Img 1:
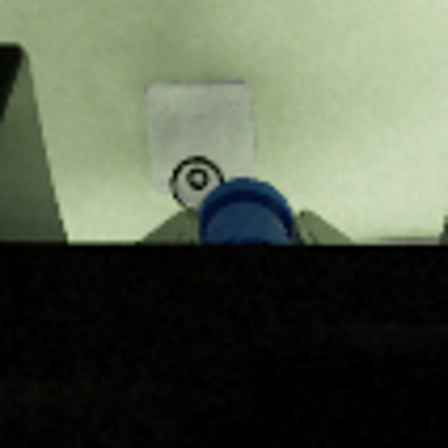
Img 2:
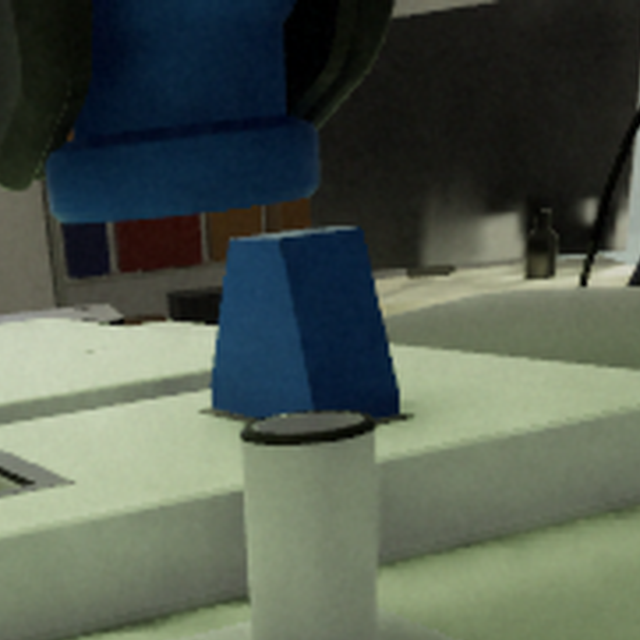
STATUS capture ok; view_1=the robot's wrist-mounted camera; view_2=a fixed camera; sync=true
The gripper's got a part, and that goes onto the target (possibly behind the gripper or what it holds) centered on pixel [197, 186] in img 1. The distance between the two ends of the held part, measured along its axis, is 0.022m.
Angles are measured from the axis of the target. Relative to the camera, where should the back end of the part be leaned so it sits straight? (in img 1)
Away from the camera
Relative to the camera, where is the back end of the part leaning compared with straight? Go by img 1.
Toward the camera
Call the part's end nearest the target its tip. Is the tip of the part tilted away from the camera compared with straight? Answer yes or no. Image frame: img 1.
yes
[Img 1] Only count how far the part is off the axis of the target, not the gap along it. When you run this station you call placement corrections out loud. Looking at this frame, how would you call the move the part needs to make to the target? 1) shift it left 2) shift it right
1
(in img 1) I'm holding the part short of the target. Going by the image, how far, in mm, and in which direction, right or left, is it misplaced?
7.2 mm, right
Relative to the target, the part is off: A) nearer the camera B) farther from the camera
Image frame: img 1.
A
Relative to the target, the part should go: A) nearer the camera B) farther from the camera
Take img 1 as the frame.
B
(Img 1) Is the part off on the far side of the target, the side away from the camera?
No
